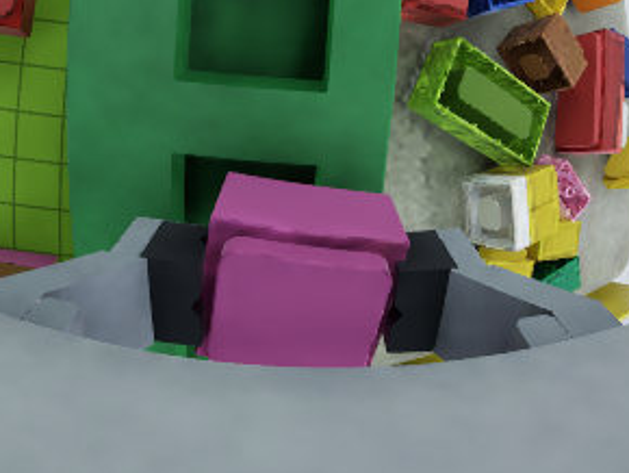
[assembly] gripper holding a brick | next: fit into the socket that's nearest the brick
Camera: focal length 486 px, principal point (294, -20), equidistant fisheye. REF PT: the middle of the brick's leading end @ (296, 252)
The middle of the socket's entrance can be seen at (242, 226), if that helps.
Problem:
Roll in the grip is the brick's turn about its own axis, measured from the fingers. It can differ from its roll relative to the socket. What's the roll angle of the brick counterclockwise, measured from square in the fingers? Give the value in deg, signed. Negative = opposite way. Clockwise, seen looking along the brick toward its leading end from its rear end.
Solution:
-7

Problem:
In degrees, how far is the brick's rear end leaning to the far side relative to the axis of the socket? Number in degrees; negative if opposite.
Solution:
2

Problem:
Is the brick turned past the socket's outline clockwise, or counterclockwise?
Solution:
clockwise

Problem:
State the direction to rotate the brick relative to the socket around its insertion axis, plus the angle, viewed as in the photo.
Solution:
counterclockwise, 5°

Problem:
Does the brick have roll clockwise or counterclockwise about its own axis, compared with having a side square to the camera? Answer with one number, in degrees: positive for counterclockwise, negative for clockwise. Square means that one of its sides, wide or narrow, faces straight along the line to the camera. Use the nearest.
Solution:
-8
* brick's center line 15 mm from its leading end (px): (295, 295)
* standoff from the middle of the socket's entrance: 11.0 mm
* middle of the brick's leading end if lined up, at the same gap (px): (237, 250)
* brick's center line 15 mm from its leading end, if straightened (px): (297, 293)
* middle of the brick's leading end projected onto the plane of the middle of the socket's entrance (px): (296, 228)
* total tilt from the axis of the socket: 2°
